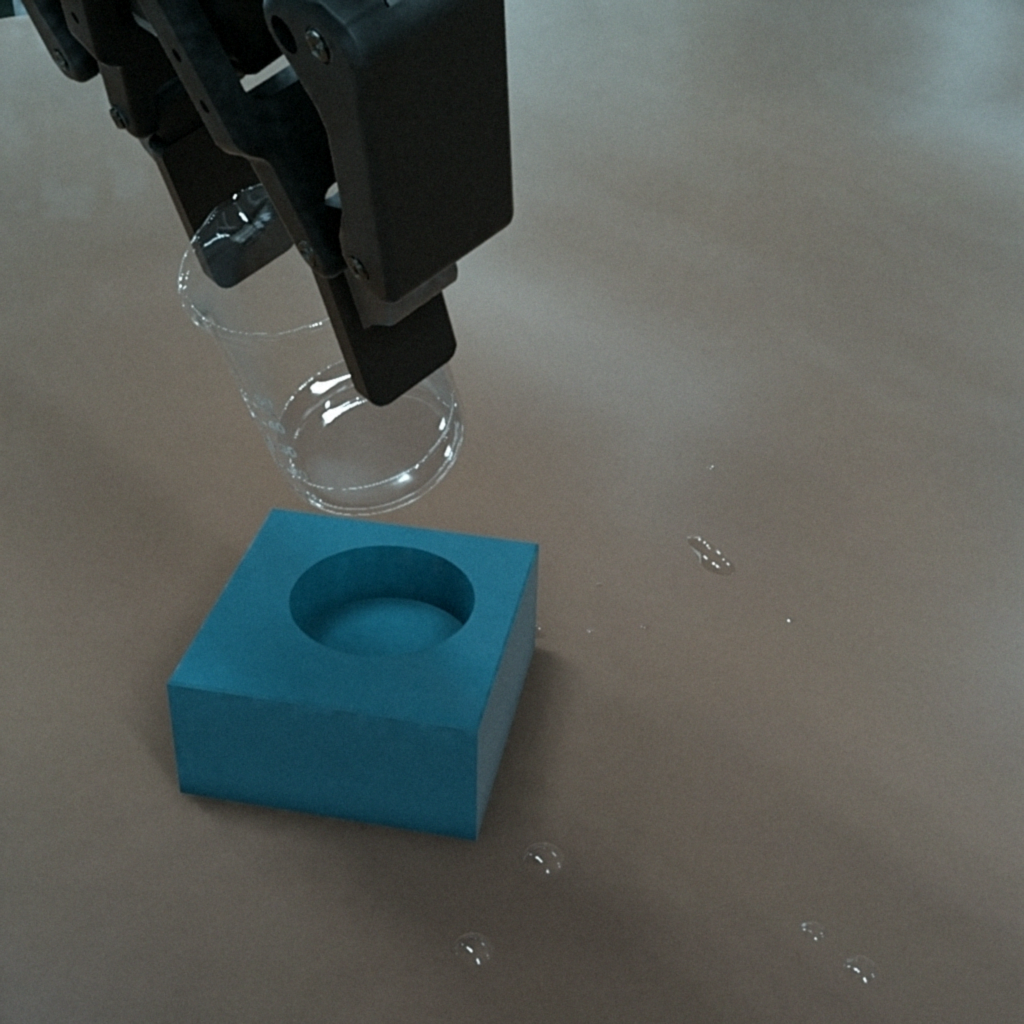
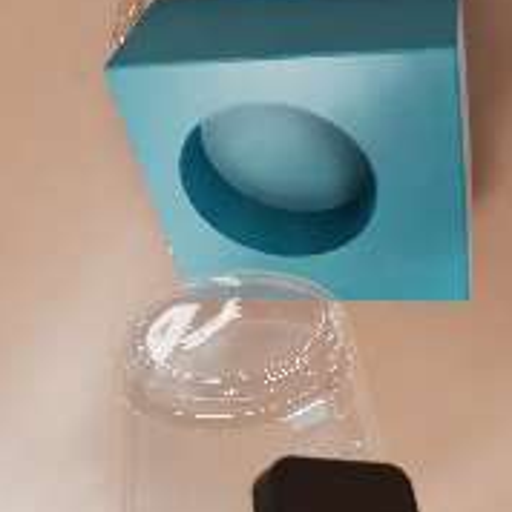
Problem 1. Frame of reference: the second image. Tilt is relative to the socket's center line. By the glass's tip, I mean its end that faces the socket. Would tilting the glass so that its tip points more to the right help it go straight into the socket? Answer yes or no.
yes
